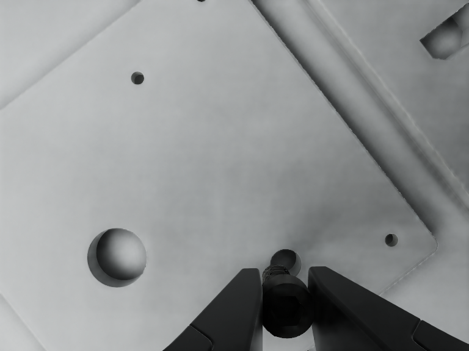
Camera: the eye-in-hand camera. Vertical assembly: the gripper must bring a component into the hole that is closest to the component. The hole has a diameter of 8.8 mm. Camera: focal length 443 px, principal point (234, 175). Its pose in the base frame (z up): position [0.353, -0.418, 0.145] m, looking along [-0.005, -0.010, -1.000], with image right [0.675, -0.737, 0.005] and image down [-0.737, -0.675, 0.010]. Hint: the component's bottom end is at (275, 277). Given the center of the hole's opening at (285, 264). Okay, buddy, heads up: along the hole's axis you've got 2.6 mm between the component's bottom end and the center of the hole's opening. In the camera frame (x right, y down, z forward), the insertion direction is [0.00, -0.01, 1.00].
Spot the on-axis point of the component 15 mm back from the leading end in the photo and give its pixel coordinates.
(281, 293)
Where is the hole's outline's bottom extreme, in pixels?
(285, 279)
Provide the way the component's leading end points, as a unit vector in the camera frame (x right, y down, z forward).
[0.00, -0.03, 1.00]
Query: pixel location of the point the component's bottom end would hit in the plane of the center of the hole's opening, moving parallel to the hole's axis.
(274, 275)
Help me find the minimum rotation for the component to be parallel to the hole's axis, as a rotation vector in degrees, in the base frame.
[-1, 1, 0]
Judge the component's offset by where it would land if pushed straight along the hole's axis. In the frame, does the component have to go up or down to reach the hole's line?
It has to go up in the frame.
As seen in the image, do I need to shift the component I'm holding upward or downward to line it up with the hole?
upward
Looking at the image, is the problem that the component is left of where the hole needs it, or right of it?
It's left of it.
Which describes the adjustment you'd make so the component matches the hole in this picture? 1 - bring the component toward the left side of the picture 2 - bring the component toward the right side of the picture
2
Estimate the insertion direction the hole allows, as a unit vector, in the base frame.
[0.00, 0.00, -1.00]
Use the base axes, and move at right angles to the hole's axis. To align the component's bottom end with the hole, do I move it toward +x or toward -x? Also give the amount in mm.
4.5 mm +x
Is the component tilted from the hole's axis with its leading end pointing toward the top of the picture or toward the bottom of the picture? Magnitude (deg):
1° up
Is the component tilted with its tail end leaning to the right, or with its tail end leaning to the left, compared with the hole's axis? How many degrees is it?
0°
